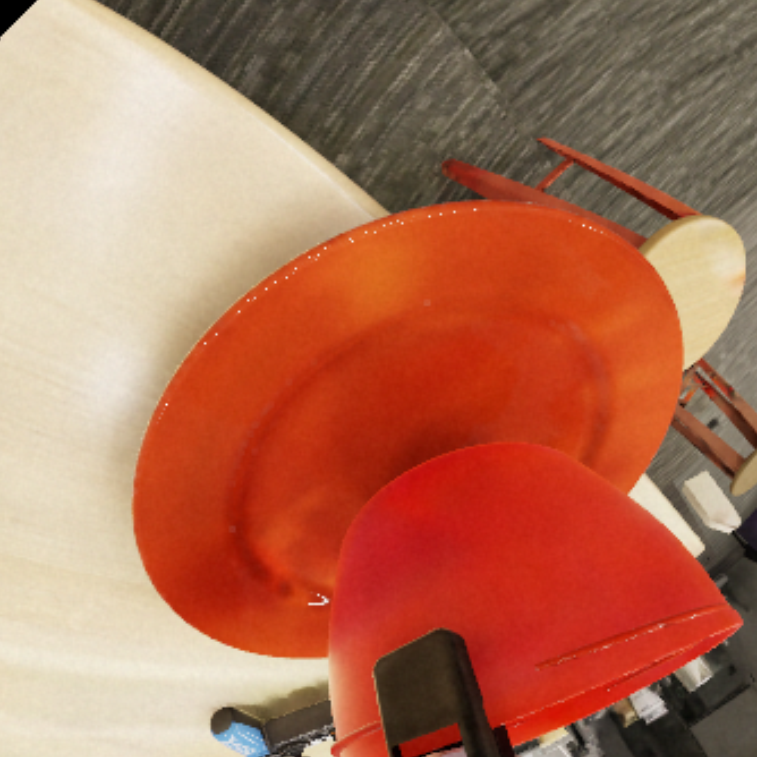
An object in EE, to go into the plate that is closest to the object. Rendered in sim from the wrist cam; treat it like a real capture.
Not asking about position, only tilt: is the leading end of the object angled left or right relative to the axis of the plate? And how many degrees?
right, 8 deg
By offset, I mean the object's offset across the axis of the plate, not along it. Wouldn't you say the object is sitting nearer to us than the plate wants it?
Yes
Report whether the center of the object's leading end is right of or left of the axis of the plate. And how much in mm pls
right, 5 mm
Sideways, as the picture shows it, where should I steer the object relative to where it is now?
Further left
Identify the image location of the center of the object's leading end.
(471, 524)
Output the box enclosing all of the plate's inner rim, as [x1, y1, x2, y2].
[149, 224, 672, 656]
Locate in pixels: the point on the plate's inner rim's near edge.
(310, 273)
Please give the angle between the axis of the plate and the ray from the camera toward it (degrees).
58 deg
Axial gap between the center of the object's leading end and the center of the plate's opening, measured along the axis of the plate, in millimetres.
17 mm
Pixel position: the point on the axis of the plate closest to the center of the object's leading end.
(468, 544)
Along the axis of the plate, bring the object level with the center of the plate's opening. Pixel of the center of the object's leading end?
(453, 494)
